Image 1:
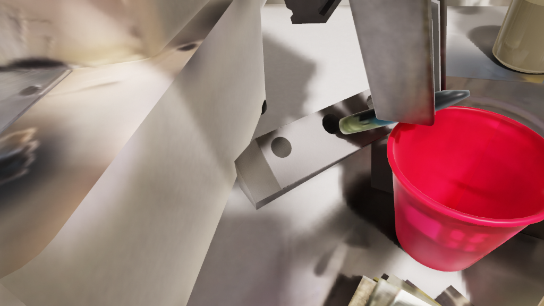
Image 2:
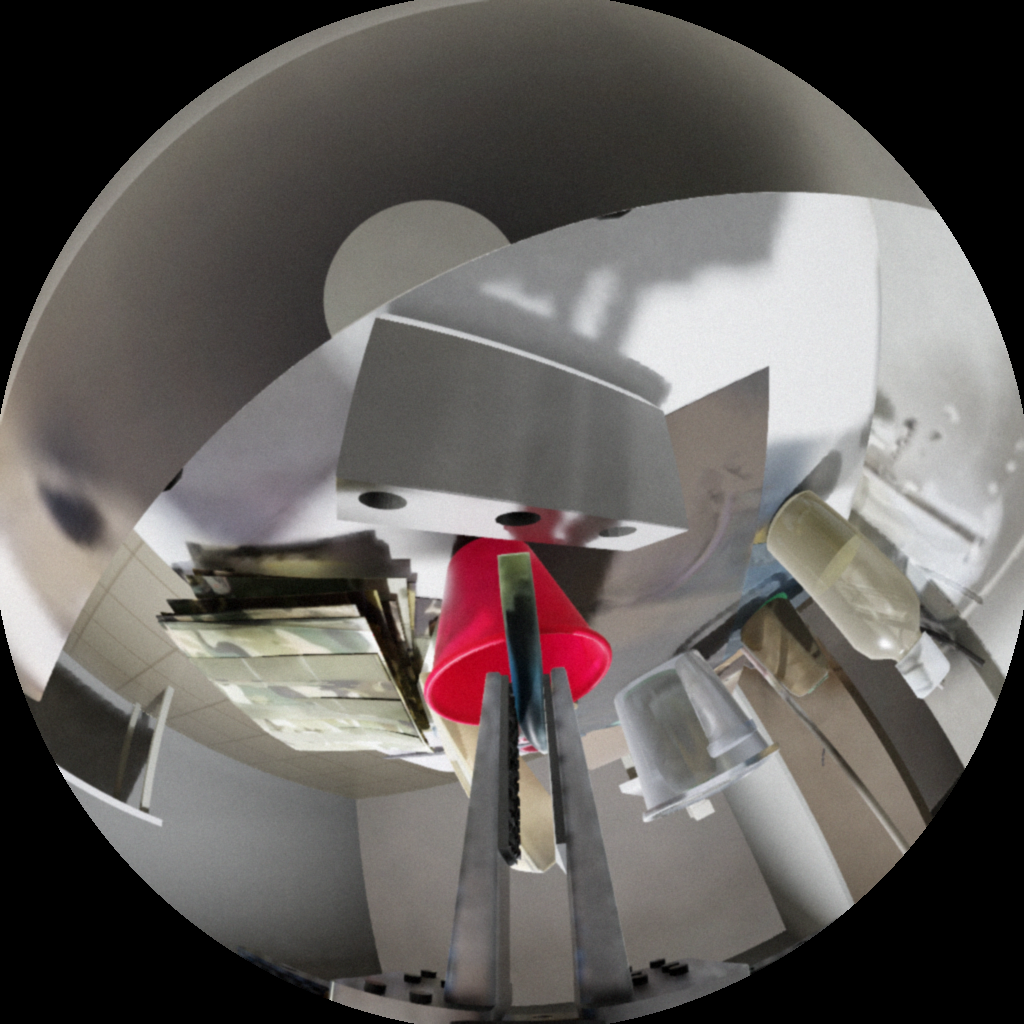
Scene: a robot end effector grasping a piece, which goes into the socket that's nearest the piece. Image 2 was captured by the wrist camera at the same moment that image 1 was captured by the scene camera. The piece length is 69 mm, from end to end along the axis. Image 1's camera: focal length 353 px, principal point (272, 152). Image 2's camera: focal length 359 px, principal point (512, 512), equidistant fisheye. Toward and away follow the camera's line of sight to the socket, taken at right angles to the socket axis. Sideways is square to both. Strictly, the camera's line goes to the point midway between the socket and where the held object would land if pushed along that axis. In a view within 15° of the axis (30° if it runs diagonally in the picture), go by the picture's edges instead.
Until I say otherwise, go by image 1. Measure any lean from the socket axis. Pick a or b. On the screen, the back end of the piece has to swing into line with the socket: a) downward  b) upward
b

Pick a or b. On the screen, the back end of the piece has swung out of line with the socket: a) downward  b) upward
a

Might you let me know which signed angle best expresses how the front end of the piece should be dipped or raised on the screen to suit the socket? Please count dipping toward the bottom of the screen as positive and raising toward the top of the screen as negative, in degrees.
+15°

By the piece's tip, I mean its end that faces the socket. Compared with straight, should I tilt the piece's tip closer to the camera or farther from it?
Farther from the camera.

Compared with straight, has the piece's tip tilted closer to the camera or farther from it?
Closer to the camera.

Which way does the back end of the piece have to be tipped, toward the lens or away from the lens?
Toward the lens

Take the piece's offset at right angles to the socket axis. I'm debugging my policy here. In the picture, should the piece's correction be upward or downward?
Upward
